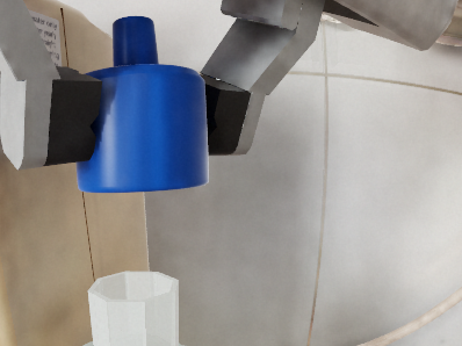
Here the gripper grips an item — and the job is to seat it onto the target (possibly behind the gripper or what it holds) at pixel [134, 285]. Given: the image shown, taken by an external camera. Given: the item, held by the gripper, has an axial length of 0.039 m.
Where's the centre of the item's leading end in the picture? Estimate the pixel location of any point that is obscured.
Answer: [143, 185]
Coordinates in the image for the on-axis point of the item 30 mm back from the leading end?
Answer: [135, 53]
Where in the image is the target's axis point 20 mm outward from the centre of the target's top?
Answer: [129, 207]
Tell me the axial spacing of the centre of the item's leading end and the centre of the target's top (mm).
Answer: 26.1 mm
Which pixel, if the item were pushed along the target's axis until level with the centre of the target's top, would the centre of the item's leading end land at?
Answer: [148, 294]
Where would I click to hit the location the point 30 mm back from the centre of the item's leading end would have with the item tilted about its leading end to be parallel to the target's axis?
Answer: [136, 53]
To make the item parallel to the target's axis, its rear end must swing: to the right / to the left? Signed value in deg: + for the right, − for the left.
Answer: 1
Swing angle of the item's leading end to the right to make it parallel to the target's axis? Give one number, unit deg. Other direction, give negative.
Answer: -1
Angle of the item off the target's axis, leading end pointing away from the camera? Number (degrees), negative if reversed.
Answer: -1
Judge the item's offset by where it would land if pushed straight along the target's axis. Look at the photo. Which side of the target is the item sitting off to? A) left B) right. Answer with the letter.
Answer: B
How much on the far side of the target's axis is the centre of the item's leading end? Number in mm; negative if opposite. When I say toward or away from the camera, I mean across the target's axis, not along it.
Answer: -6.9
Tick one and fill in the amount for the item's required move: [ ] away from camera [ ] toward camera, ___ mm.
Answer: Away from camera, 6.9 mm
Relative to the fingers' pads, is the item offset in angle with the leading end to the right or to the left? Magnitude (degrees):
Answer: Right, 1°
